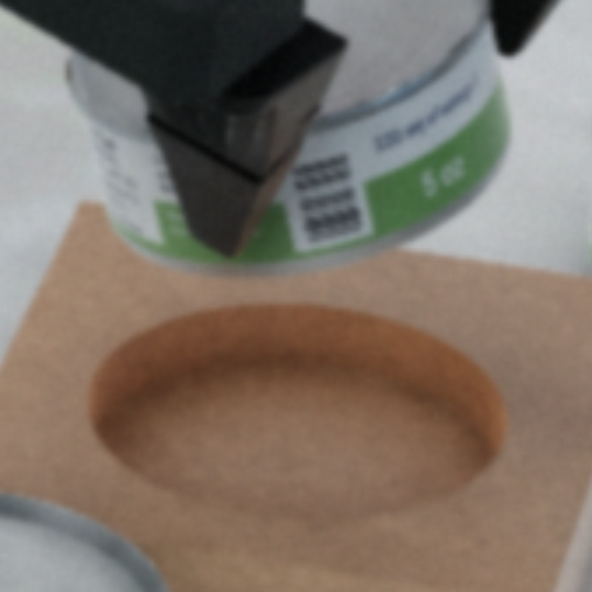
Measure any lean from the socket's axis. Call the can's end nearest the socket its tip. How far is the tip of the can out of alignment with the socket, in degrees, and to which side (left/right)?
15 degrees, right
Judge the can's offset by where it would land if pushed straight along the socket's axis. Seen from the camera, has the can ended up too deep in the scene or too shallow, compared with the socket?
Too deep
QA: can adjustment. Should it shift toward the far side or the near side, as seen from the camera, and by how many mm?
Near side, 16 mm
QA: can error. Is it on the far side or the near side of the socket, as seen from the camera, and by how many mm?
Far side, 16 mm
